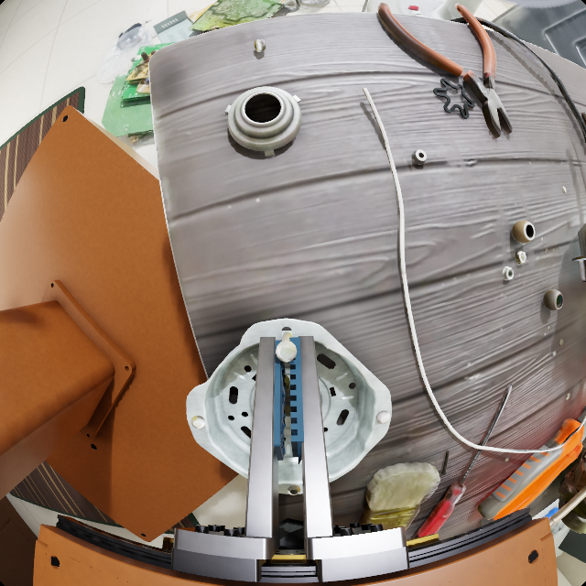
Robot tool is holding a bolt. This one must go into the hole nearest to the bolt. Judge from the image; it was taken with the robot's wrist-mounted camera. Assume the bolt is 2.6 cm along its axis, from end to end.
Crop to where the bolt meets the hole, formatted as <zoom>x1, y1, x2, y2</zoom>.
<zoom>230, 290, 330, 390</zoom>
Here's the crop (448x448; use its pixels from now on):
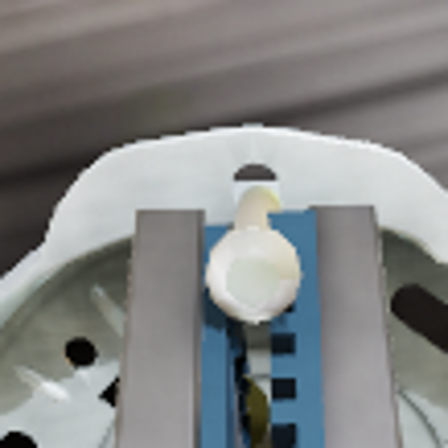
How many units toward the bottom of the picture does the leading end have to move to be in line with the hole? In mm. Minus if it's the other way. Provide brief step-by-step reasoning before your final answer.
Leading end at [259, 204], hole at [255, 186]
Gap along the axis ≈ 0.3 mm
Pushed straight in, it lands at [259, 203]
Its miss has a component of 16.5 px toward the bottom of the picture
Scale that way ≈ 10.05 px/mm
Offset = 16.5 / 10.05 = 1.6 mm
Answer: -1.6
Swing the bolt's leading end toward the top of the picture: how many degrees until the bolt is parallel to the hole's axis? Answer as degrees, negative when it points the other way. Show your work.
Leading end at [259, 204]
20 mm back along its center line: [254, 259]
If it were straight, that would be at [258, 265]
The difference has a component of 6.1 px toward the top of the picture
At about 11.76 px/mm, that's 6.1 / 11.76 = 0.5 mm
Its tail end leans asin(0.5 / 20) = 1° that way, so its leading end points toward the bottom of the picture
Answer: 1
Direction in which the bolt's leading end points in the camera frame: [0.00, -0.08, 1.00]
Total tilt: 2°
